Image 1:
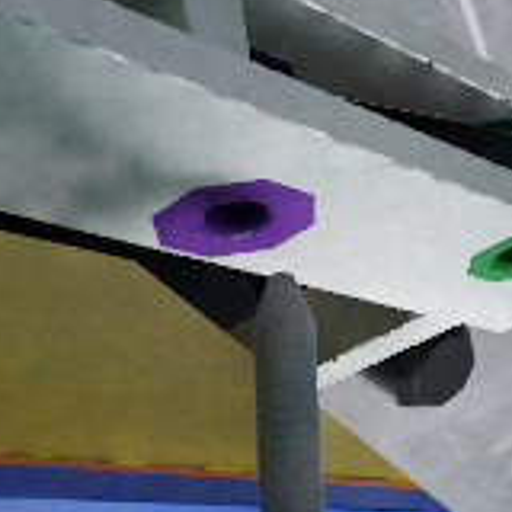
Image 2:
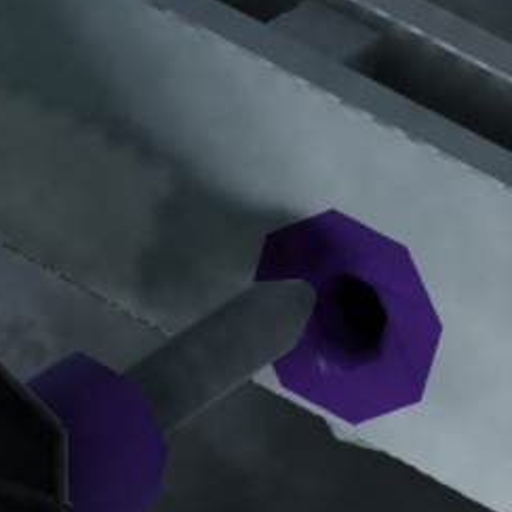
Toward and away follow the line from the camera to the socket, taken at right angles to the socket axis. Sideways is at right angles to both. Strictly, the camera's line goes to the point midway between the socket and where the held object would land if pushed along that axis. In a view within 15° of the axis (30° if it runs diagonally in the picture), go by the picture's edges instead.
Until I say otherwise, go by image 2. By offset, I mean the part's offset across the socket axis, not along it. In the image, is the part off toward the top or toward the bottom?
Top
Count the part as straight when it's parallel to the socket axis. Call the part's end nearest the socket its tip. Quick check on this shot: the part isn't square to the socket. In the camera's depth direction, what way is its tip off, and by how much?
Toward the camera, 6°
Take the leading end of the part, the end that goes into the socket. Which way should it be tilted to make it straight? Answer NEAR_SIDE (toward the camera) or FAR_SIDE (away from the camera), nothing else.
FAR_SIDE
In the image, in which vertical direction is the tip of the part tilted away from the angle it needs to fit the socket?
Up
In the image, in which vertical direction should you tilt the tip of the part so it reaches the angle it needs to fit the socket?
Down
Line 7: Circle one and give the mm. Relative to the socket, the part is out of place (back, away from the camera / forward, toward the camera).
Forward, toward the camera, 4.3 mm
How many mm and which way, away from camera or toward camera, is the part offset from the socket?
4.3 mm toward the camera.
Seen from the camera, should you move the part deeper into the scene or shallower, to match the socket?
Deeper
